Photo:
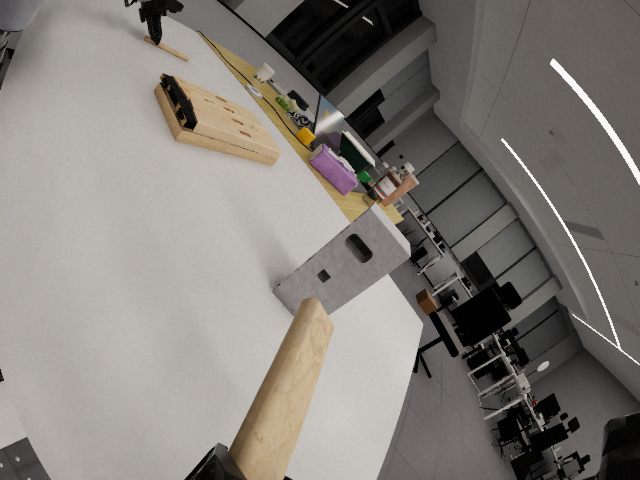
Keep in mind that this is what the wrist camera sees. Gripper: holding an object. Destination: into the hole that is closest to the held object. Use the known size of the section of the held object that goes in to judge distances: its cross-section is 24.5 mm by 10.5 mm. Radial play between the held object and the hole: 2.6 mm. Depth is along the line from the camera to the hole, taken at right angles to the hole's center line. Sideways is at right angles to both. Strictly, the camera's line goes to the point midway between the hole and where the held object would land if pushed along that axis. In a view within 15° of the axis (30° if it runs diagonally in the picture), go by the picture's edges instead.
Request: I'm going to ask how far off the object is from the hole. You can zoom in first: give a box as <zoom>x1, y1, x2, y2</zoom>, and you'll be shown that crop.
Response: <zoom>200, 200, 480, 480</zoom>
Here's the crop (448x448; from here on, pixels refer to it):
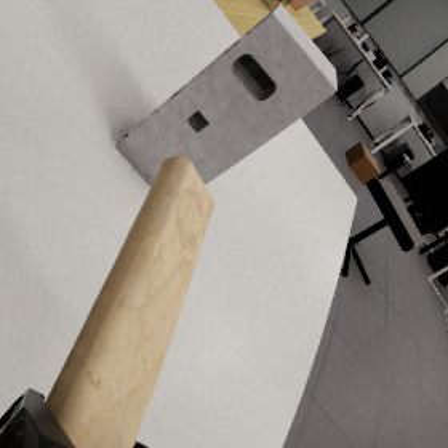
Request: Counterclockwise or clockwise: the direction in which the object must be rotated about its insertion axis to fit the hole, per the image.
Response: counterclockwise
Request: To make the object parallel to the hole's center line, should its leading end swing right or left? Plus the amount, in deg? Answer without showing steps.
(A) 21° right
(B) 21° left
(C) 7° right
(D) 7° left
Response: C
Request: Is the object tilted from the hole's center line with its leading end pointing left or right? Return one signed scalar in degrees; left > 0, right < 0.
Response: 7
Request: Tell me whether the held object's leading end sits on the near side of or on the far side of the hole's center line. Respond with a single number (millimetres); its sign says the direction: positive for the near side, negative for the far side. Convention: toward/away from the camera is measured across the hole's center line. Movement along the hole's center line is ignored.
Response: 0
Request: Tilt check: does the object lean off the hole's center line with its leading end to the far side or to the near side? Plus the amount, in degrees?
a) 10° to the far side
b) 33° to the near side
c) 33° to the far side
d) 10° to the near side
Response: d
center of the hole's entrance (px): (253, 77)
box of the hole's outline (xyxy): [227, 50, 279, 104]
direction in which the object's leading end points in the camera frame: [0.24, -0.44, 0.86]
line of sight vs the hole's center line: 18°
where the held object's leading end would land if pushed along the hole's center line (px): (253, 77)
